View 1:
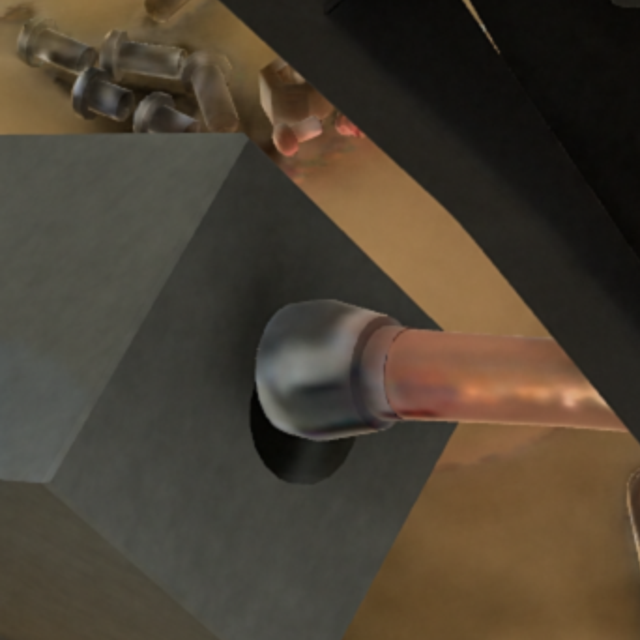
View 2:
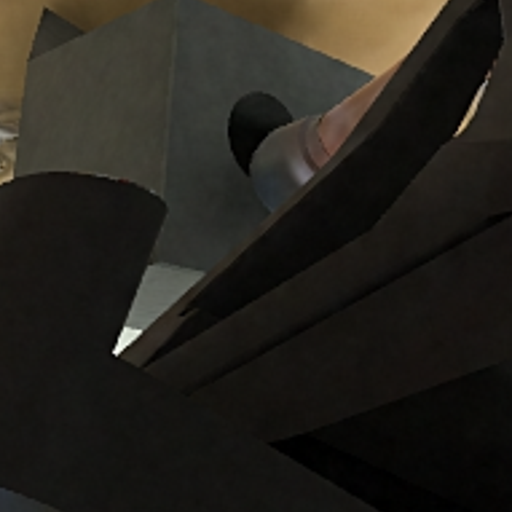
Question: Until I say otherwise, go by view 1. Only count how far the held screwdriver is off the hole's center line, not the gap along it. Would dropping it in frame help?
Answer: Yes
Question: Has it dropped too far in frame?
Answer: No
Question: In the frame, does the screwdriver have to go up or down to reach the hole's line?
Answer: It has to go down in the frame.
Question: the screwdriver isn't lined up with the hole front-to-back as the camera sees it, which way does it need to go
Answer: back, away from the camera
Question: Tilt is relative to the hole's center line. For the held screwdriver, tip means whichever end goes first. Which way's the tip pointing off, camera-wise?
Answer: Toward the camera.
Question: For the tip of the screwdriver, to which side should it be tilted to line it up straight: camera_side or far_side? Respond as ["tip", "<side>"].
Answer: ["tip", "far_side"]
